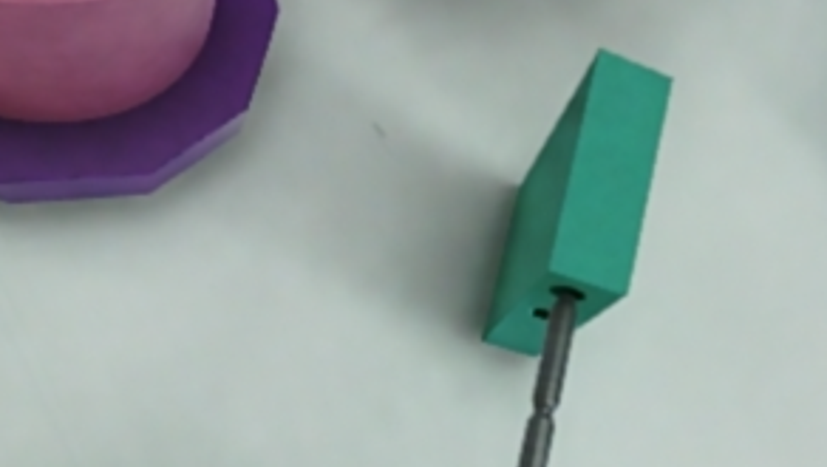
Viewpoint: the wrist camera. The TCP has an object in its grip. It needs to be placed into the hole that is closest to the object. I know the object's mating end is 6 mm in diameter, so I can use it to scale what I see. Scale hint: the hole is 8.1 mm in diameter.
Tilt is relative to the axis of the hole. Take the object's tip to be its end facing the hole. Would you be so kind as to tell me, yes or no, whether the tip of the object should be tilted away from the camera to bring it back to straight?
No
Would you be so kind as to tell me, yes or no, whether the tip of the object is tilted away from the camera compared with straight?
Yes
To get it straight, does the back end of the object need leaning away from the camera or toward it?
Away from the camera
